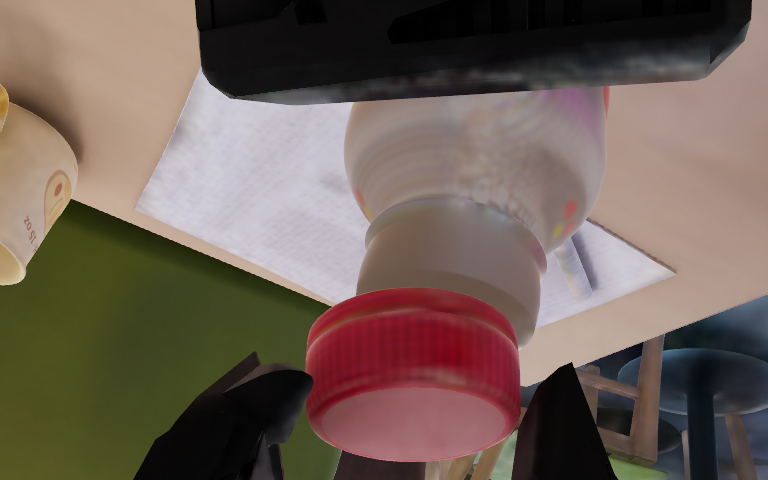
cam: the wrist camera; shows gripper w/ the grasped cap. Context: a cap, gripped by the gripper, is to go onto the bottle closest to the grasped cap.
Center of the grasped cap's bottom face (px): [411, 343]
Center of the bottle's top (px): [442, 319]
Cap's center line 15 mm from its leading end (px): [412, 414]
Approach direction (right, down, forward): [0.20, -0.81, 0.55]
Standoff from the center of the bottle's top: 7.3 mm
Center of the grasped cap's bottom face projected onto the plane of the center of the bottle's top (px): [418, 312]
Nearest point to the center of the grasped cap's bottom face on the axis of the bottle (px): [437, 351]
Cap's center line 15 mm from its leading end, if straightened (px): [397, 414]
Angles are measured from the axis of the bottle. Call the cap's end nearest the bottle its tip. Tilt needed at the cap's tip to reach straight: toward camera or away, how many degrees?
Toward, 4°
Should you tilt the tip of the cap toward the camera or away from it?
toward
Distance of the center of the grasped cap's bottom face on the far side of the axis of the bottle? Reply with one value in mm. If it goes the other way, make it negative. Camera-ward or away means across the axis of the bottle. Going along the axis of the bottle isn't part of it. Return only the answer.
-1.2
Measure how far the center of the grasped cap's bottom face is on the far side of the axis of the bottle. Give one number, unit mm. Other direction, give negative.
-1.2
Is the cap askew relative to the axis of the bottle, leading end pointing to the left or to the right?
Left
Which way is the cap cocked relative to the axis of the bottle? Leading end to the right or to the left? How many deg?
Left, 11°
